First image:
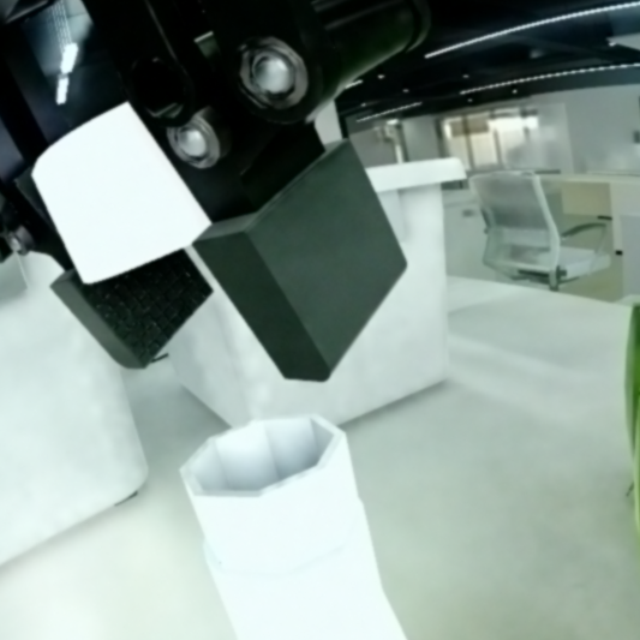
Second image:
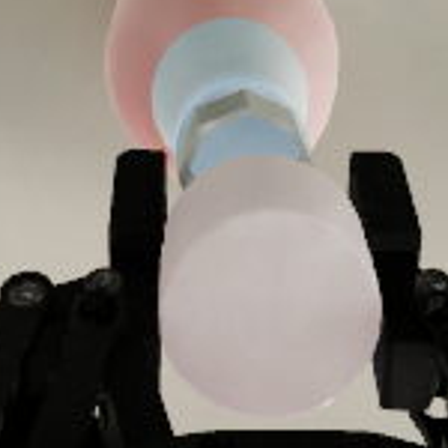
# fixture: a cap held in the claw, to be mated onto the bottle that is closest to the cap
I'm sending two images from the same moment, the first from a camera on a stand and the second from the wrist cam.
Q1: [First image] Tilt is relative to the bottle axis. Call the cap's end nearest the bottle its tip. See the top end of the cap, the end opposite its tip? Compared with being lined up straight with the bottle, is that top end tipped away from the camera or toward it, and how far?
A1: Toward the camera, 4.0 degrees.
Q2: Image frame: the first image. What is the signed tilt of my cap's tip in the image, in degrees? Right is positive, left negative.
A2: 7.5°
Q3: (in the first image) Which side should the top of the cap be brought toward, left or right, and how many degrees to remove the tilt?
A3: Right, 7.5°
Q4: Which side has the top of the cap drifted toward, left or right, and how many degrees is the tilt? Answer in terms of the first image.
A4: Left, 7.5°
